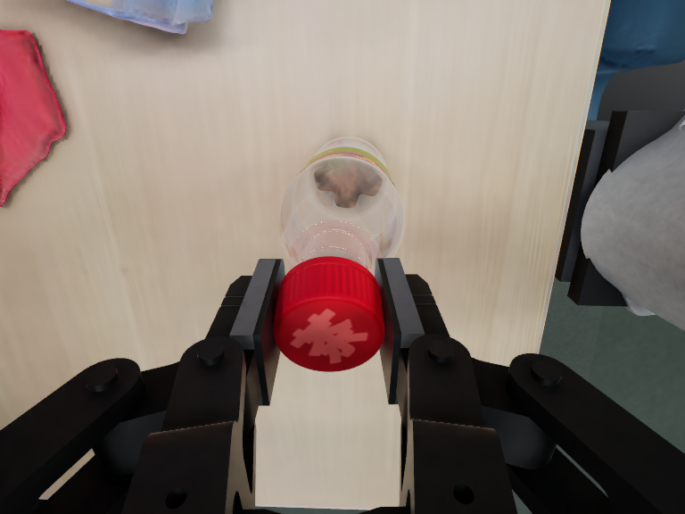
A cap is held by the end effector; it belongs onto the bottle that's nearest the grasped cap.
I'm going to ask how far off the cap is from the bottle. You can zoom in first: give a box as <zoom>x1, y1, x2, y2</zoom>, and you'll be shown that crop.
<zoom>250, 210, 430, 390</zoom>
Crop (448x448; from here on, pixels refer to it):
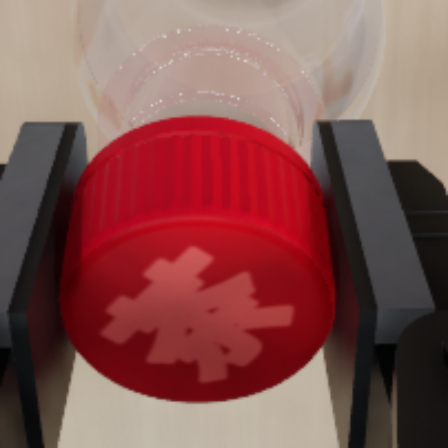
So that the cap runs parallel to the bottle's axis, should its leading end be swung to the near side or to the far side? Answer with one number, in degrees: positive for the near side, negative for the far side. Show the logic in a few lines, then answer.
If it were straight, the cap would be seen about 28° from end-on
It's seen about 41° from end-on
Its rear end leans 41 - 28 = 13° to the far side, so its leading end points to the near side
Answer: -13
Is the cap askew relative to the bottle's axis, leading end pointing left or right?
left
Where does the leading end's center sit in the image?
[198, 216]
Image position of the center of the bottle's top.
[204, 181]
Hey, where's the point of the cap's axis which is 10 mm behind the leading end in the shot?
[197, 278]
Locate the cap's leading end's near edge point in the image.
[218, 115]
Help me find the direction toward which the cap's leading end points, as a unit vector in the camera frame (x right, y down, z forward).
[-0.02, -0.58, 0.82]
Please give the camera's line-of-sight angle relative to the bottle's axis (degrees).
26
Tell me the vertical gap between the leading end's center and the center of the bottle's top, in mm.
11.2
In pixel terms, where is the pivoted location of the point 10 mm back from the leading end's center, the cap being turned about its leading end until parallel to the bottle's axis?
[191, 260]
